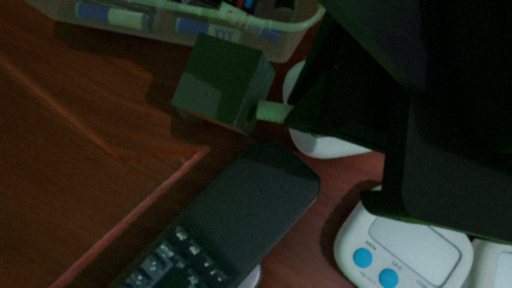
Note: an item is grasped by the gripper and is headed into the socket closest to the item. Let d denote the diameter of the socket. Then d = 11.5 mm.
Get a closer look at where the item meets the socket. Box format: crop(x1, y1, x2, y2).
crop(200, 70, 300, 170)
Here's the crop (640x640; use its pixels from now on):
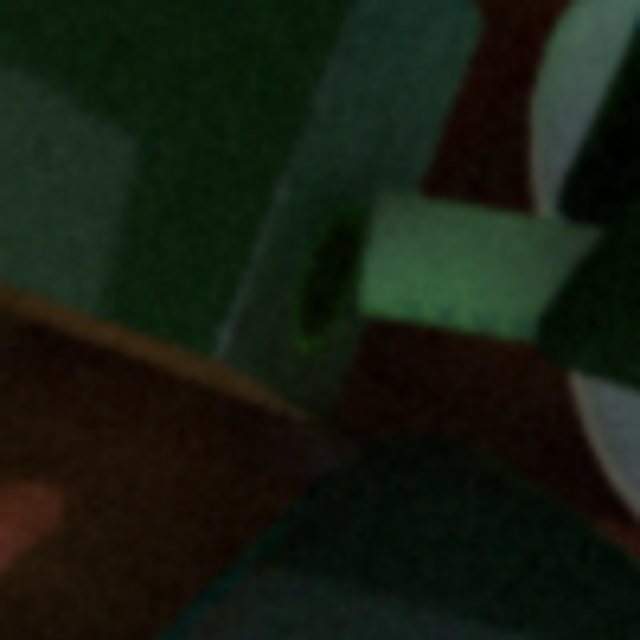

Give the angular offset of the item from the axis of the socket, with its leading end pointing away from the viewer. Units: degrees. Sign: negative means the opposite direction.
-13

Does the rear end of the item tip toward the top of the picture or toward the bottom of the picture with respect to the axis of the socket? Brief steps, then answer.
Leading end at (365, 250)
10 mm back along its center line: (483, 270)
If it were straight, that would be at (474, 288)
The difference has a component of 20.5 px toward the top of the picture
At about 12.08 px/mm, that's 20.5 / 12.08 = 1.7 mm
Its rear end leans asin(1.7 / 10) = 10° that way, so its leading end points toward the bottom of the picture
Final answer: Up

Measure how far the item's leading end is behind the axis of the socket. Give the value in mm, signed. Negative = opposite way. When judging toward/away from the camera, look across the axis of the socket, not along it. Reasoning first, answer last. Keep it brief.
Leading end at (365, 250), socket at (330, 277)
Gap along the axis ≈ 2.0 mm
Pushed straight in, it lands at (344, 243)
Its miss has a component of 2.0 px away from the viewer
Scale that way ≈ 3.71 px/mm
Offset = 2.0 / 3.71 = 0.5 mm
Final answer: 0.5
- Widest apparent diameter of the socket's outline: 138 px
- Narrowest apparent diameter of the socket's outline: 43 px
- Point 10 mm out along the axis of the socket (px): (438, 316)
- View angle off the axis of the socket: 72 degrees
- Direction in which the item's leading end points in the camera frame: [-0.98, -0.17, 0.06]
